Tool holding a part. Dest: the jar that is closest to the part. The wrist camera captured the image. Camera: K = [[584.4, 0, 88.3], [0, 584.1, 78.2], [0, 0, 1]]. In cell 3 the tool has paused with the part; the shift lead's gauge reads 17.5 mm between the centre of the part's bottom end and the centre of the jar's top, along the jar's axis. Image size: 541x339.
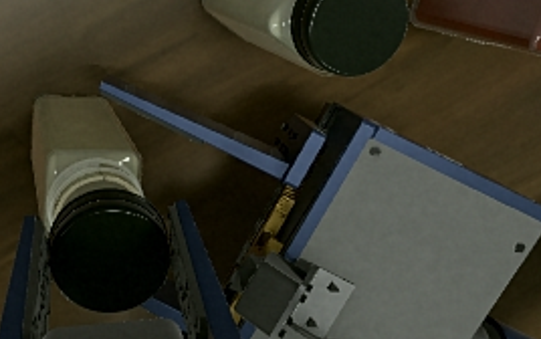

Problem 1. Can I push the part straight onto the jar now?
Not yet. Tilt the part's rear end 7° to the right, pivoting on its leading end. Then push it straight on.
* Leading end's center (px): (108, 241)
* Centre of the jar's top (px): (100, 219)
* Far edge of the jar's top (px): (113, 258)
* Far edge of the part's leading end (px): (124, 291)
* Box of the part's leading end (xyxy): [48, 187, 167, 293]
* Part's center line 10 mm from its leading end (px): (109, 258)
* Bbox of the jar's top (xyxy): [53, 175, 146, 261]
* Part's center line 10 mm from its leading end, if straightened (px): (113, 257)
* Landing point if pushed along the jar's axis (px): (99, 217)
